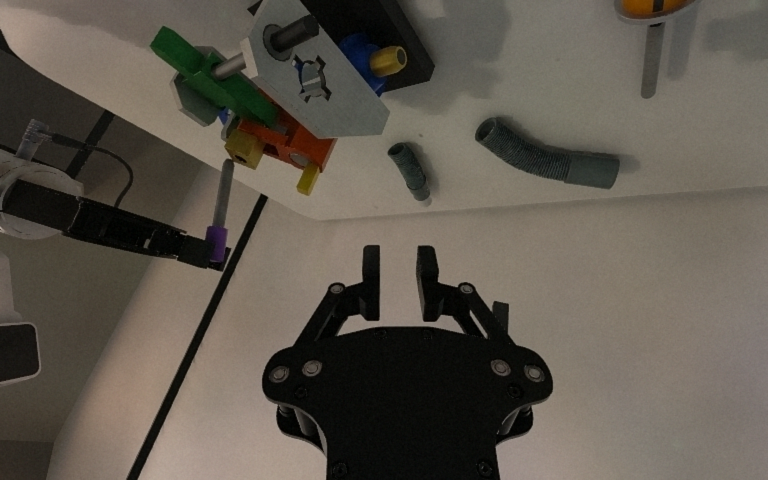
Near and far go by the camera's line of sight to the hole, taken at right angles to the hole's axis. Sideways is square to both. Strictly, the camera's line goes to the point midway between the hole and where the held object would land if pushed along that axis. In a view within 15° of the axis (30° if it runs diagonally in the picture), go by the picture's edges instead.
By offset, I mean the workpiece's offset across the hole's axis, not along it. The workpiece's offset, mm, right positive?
-6.0 mm
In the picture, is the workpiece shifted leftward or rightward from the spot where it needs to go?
It's shifted leftward.
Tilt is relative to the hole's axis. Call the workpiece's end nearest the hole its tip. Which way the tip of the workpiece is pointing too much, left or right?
It points too much to the left.
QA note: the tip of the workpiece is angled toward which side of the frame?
Left
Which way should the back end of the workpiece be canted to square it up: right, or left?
It should be canted left.
